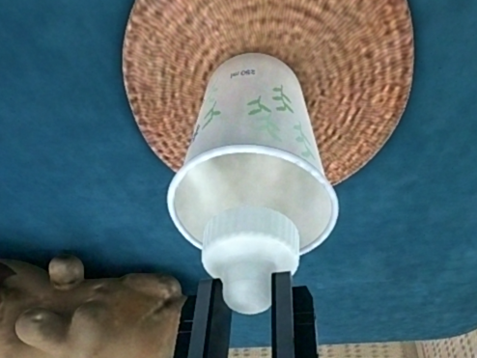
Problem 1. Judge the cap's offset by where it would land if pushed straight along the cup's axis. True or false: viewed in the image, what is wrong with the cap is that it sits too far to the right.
False
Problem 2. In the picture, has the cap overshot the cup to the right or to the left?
It has overshot to the left.
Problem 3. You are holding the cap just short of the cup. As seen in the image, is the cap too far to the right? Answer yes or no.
No
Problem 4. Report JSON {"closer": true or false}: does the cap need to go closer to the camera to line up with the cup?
{"closer": false}
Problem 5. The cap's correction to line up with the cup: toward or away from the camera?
Away
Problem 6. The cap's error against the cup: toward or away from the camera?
Toward
